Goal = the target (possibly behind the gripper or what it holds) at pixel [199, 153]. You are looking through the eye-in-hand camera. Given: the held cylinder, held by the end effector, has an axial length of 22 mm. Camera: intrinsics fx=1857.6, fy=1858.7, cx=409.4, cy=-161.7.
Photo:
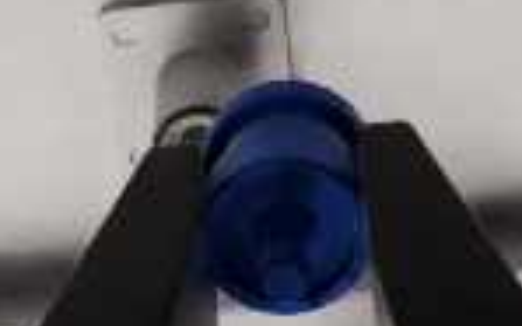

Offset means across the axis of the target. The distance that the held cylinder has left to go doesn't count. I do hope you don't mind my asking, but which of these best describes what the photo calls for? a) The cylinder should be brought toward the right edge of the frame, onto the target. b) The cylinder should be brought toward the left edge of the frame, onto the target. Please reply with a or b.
b

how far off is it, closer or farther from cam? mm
closer, 2 mm

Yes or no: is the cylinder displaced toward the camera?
Yes

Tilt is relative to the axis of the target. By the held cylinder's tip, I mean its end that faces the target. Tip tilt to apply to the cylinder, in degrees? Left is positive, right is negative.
+3°

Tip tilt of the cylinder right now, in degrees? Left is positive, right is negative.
-3°

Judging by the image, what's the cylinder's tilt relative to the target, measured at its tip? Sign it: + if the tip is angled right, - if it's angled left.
3°
